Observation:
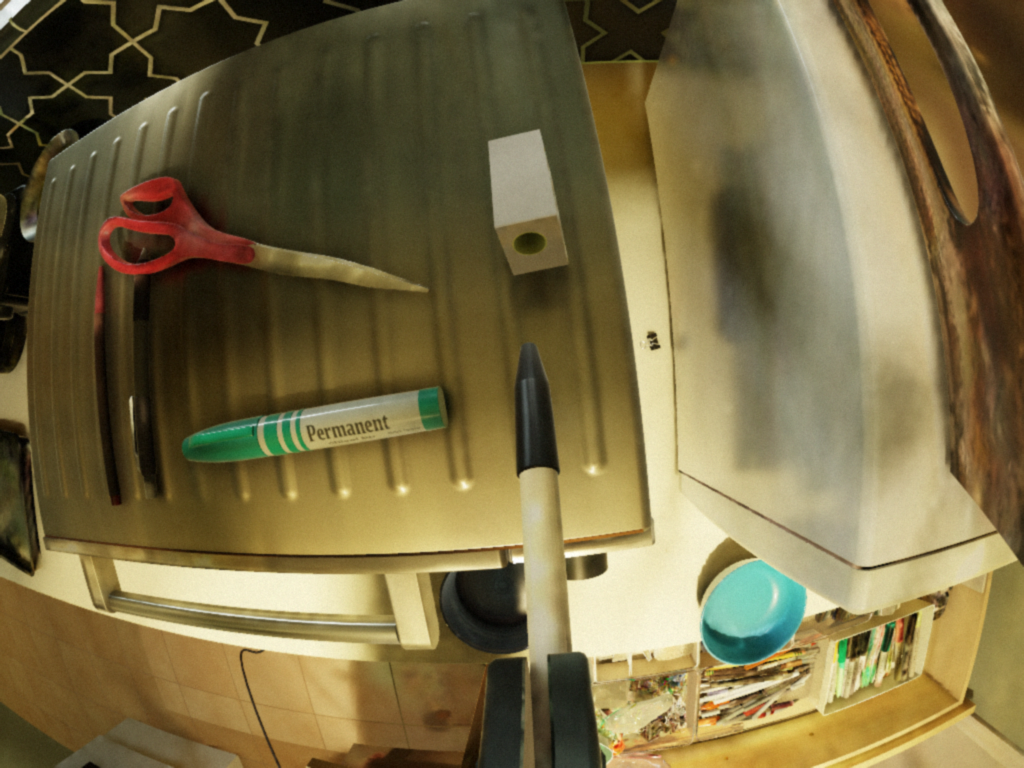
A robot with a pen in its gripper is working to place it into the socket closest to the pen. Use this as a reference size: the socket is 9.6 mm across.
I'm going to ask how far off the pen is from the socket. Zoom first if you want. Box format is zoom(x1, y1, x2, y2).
zoom(330, 180, 690, 540)
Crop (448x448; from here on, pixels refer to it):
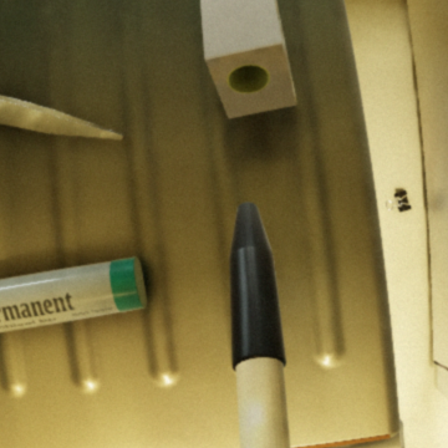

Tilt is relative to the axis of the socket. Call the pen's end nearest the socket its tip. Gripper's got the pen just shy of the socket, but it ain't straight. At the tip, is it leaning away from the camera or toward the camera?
Away

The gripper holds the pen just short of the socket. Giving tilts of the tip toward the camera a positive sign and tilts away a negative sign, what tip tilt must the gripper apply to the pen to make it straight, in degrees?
+7°

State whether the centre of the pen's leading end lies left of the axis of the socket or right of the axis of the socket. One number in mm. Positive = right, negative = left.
-3.5

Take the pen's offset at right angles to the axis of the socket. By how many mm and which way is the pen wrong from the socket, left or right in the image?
3.5 mm left

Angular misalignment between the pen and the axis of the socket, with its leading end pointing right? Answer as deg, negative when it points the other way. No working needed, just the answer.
1

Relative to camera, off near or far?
Near
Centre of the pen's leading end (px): [247, 207]
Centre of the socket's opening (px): [248, 79]
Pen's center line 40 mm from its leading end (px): [262, 401]
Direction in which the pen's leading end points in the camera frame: [-0.04, -0.83, 0.55]
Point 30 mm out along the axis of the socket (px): [261, 182]
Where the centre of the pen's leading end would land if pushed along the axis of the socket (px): [231, 66]
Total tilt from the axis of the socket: 7°
